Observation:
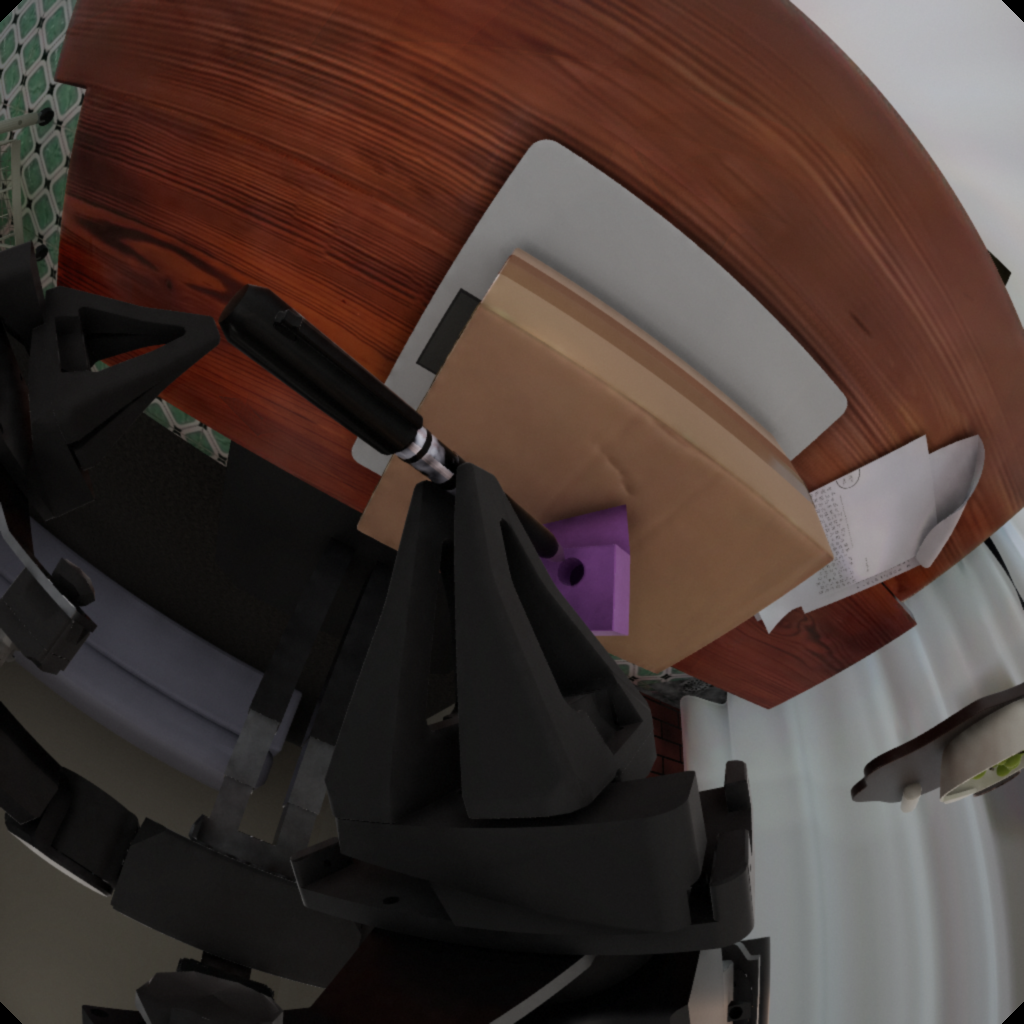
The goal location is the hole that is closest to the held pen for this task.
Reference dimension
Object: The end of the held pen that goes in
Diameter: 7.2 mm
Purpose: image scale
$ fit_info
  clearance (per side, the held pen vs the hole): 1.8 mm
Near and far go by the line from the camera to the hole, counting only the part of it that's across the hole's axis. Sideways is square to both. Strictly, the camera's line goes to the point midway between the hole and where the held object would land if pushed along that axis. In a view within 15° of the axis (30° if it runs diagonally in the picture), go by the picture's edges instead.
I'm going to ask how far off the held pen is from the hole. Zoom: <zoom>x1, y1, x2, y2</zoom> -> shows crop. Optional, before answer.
<zoom>500, 510, 600, 610</zoom>
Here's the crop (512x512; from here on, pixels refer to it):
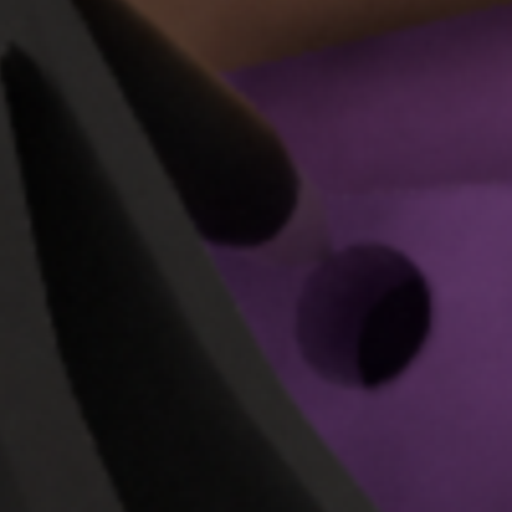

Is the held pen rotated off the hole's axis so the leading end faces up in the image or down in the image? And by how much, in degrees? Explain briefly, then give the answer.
Leading end at (332, 259)
20 mm back along its center line: (214, 169)
If it were straight, that would be at (207, 191)
The difference has a component of 22.4 px up in the image
At about 15.1 px/mm, that's 22.4 / 15.1 = 1.5 mm
Its rear end leans asin(1.5 / 20) = 4° that way, so its leading end points down in the image
Final answer: Down, 4°

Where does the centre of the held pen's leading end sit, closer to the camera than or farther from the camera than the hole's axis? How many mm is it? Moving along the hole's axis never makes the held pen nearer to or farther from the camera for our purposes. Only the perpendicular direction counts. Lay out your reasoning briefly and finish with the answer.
Leading end at (332, 259), hole at (361, 315)
Gap along the axis ≈ 0.2 mm
Pushed straight in, it lands at (333, 260)
Its miss has a component of 50.9 px farther from the camera
Scale that way ≈ 12.18 px/mm
Offset = 50.9 / 12.18 = 4.2 mm
Final answer: Farther, 4.2 mm

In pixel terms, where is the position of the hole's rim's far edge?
(303, 283)

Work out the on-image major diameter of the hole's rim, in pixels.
149 px

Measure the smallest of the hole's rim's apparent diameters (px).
131 px

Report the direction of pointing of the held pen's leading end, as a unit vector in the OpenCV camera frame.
[0.48, 0.38, 0.79]
